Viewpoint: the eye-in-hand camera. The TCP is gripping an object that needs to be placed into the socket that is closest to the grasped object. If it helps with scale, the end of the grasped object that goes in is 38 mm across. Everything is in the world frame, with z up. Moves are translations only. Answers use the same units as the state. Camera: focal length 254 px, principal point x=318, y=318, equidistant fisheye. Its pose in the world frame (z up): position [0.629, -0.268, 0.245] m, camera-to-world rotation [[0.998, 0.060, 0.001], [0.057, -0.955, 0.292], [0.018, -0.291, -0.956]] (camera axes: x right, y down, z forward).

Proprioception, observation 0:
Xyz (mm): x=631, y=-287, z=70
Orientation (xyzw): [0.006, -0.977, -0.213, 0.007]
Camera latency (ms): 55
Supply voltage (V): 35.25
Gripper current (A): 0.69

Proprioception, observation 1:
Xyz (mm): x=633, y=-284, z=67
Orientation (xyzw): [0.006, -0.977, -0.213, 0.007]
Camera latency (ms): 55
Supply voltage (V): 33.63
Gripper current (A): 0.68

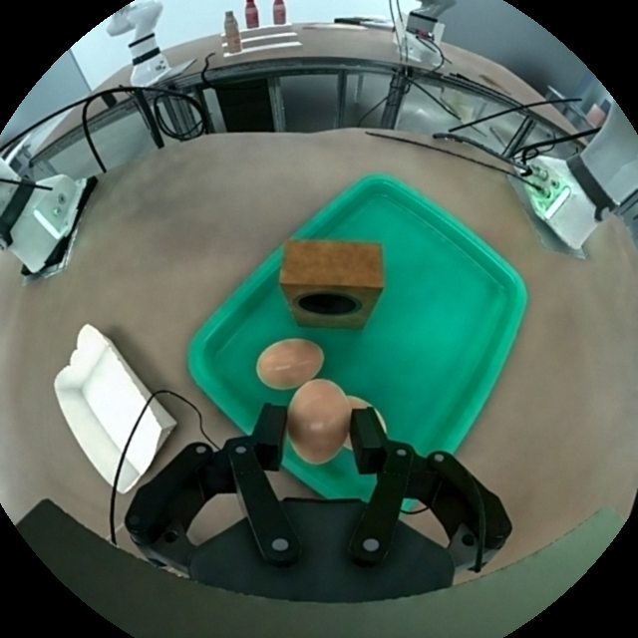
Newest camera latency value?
55 ms

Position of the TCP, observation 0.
x=631, y=-287, z=70
